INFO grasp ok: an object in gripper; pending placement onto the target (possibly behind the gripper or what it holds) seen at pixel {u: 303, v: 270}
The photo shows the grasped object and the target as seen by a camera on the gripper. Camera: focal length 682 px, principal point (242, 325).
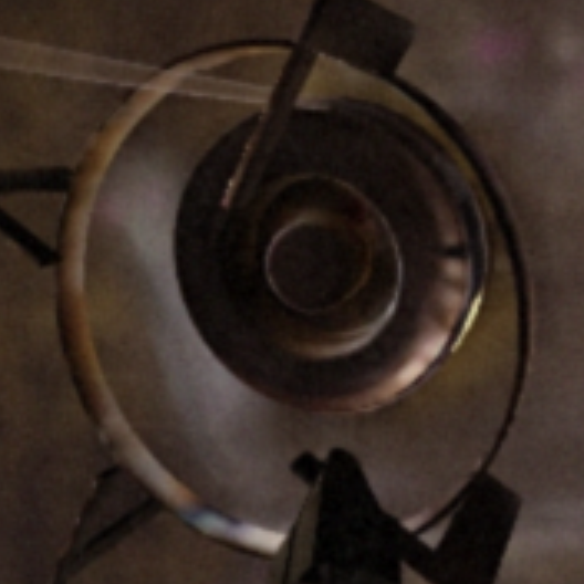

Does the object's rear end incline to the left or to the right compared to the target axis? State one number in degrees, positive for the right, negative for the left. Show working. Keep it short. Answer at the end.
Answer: Leading end at (266, 312)
50 mm back along its center line: (190, 343)
If it were straight, that would be at (196, 358)
The difference has a component of 6.1 px to the left
At about 2.82 px/mm, that's 6.1 / 2.82 = 2.2 mm
Its rear end leans asin(2.2 / 50) = 3° that way, so its leading end points to the right
=> -3
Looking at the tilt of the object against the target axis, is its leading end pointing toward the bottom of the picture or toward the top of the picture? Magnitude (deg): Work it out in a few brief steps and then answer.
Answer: Leading end at (266, 312)
50 mm back along its center line: (190, 343)
If it were straight, that would be at (196, 358)
The difference has a component of 13.9 px toward the top of the picture
At about 3.0 px/mm, that's 13.9 / 3.0 = 4.6 mm
Its rear end leans asin(4.6 / 50) = 5° that way, so its leading end points toward the bottom of the picture
=> Down, 5°
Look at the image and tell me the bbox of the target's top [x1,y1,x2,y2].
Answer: [196, 142, 429, 386]
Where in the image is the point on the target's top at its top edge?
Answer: (308, 140)
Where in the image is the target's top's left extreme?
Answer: (196, 255)
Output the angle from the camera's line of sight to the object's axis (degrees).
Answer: 31°
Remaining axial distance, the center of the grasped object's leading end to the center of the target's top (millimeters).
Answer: Can't tell exactly from this far: about 47 to 78 mm. A closer look would settle it.
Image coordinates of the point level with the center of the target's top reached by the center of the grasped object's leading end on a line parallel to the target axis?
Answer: (322, 275)
